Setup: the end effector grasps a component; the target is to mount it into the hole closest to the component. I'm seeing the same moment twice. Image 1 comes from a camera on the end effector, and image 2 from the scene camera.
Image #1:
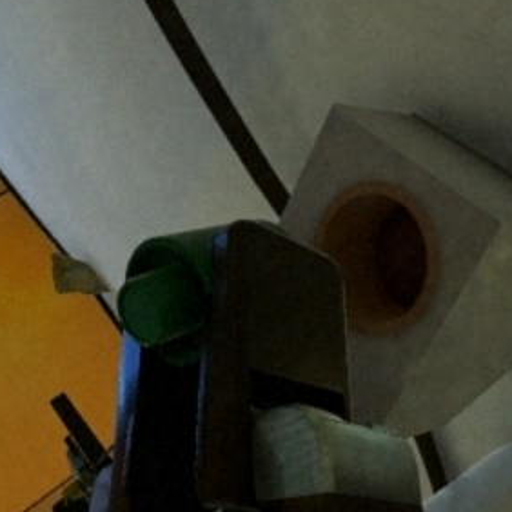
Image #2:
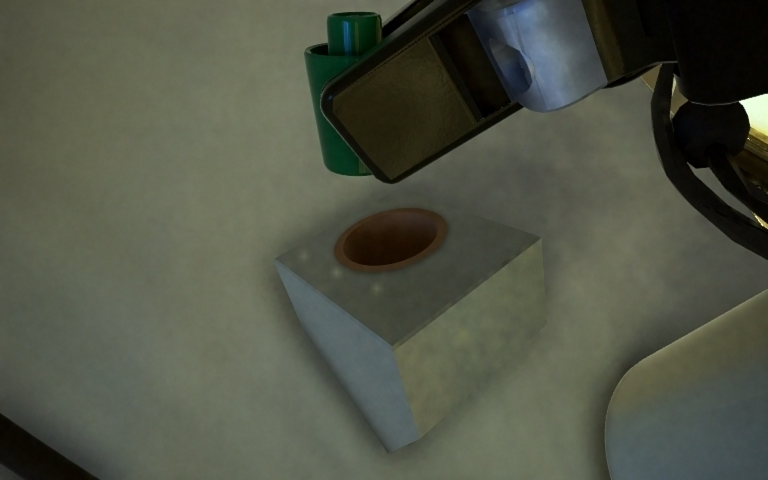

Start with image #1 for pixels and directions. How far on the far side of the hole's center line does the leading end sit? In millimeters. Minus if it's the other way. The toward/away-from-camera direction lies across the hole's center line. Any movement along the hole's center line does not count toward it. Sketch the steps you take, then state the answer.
Image #1: leading end at (266, 265), hole at (371, 258)
Image #2: leading end at (361, 161), hole at (389, 236)
Let g be the gap along the axis, d the offset away from image #1's camera, and s the offset downward in image #1
s ≈ 0.0 mm
In image #1 it looks 16.8 mm out along the axis: 0.61 g + 0.79 d = 16.8
In image #2 it looks 16.6 mm out along the axis: 0.86 g - 0.47 d - 0.18 s = 16.6
Solving: g = 21.7 mm, d = 4.5 mm
=> 4.5
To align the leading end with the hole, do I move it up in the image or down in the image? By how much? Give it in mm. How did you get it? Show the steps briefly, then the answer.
Leading end at (266, 265), hole at (371, 258)
Gap along the axis ≈ 21.7 mm
Pushed straight in, it lands at (350, 260)
Its miss has a component of 0.1 px down in the image
Scale that way ≈ 5.59 px/mm
Offset = 0.1 / 5.59 = 0.0 mm
=> 0.0 mm
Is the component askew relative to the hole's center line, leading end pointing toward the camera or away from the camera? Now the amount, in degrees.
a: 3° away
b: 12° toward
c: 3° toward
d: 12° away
a
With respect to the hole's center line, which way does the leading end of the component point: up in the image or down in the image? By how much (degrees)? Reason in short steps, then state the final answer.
Leading end at (266, 265)
20 mm back along its center line: (178, 298)
If it were straight, that would be at (169, 271)
The difference has a component of 27.8 px down in the image
At about 6.93 px/mm, that's 27.8 / 6.93 = 4.0 mm
Its back end leans asin(4.0 / 20) = 12° that way, so its leading end points up in the image
=> Up, 12°
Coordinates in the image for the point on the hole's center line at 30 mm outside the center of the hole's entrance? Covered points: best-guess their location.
(249, 266)
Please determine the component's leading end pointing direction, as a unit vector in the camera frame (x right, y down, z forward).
[0.66, -0.21, 0.72]
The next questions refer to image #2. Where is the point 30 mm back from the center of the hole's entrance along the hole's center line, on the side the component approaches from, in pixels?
(357, 115)
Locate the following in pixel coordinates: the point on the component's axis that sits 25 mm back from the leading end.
(354, 30)
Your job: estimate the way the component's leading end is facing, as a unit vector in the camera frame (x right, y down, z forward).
[0.02, 0.86, 0.51]
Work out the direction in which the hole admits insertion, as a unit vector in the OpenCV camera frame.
[0.23, 0.83, 0.51]
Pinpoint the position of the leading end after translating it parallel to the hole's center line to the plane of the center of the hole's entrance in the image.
(385, 247)
